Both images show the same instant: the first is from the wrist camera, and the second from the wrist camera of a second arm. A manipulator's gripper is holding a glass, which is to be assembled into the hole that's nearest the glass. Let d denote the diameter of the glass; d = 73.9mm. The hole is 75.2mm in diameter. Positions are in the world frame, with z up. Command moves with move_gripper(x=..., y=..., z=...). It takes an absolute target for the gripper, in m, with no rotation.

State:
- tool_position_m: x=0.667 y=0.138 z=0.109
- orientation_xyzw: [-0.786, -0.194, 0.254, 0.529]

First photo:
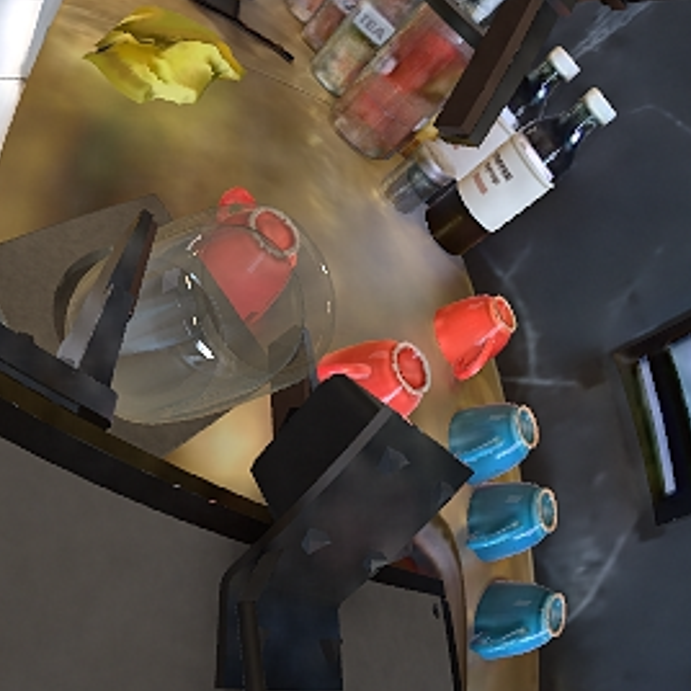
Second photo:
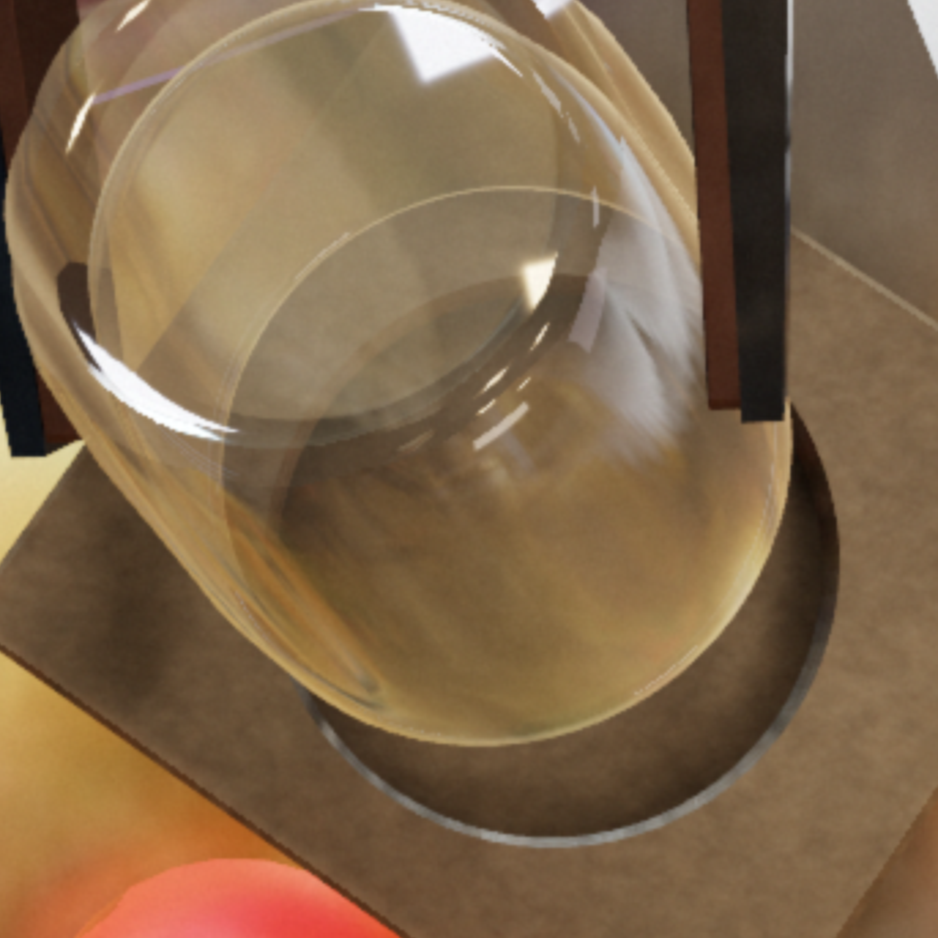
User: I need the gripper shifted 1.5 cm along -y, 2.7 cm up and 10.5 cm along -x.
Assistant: move_gripper(x=0.562, y=0.123, z=0.136)
